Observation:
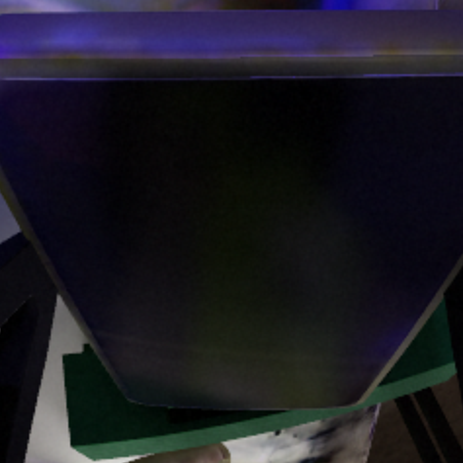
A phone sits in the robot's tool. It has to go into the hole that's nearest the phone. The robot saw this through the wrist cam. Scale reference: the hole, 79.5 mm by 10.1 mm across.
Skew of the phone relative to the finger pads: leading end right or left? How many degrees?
0°

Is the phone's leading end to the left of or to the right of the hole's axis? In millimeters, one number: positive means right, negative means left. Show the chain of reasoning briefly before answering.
Leading end at [244, 398], hole at [279, 389]
Gap along the axis ≈ 0.1 mm
Pushed straight in, it lands at [244, 398]
Its miss has a component of 35.3 px left
Scale that way ≈ 2.94 px/mm
Offset = 35.3 / 2.94 = 12.0 mm
Answer: -12.0

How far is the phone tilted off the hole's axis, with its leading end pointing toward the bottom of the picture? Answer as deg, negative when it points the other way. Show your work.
Leading end at [244, 398]
50 mm back along its center line: [248, 353]
If it were straight, that would be at [245, 355]
The difference has a component of 1.6 px toward the top of the picture
At about 3.45 px/mm, that's 1.6 / 3.45 = 0.5 mm
Its tail end leans asin(0.5 / 50) = 1° that way, so its leading end points toward the bottom of the picture
Answer: 1

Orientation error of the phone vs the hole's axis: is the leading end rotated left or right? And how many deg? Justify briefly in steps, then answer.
Leading end at [244, 398]
50 mm back along its center line: [248, 353]
If it were straight, that would be at [245, 355]
The difference has a component of 2.6 px right
At about 3.78 px/mm, that's 2.6 / 3.78 = 0.7 mm
Its tail end leans asin(0.7 / 50) = 1° that way, so its leading end points left
Answer: left, 1°

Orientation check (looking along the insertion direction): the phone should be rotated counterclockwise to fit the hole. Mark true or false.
True

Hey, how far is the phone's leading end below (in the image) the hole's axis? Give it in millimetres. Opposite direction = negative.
2.8

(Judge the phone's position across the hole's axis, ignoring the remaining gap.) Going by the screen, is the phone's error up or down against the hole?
The error is down on the screen.

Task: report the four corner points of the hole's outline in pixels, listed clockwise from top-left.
[162, 397], [384, 347], [392, 372], [167, 425]

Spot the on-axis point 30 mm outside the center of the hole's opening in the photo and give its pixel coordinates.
[285, 365]

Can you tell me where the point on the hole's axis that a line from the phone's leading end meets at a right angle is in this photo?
[279, 389]
